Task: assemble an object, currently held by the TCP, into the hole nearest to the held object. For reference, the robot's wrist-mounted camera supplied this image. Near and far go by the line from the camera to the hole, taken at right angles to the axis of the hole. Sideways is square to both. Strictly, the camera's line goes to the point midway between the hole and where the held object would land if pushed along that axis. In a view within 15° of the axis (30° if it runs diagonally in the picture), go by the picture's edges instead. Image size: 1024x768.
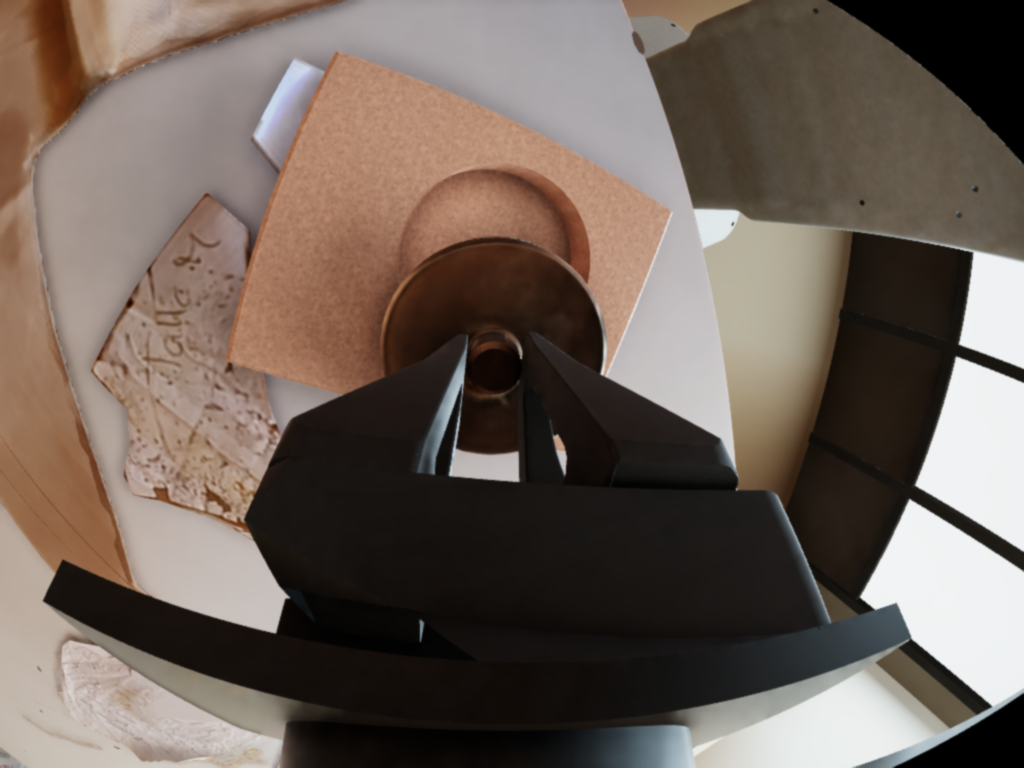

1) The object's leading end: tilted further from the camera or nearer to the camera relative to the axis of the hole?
further

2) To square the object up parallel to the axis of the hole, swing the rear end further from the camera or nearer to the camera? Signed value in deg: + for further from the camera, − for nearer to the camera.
+14

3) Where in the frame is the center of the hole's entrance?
x=499, y=263

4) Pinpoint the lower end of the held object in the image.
x=493, y=342

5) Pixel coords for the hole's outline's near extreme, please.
x=408, y=216

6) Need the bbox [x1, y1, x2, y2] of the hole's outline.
[396, 163, 590, 361]

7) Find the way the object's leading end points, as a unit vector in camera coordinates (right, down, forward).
[-0.05, -0.35, 0.93]

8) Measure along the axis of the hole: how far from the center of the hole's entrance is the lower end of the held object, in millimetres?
11.5 mm

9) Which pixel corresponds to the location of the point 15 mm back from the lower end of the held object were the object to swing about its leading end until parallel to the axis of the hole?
x=507, y=354

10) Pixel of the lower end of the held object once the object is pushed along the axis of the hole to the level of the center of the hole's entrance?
x=484, y=335
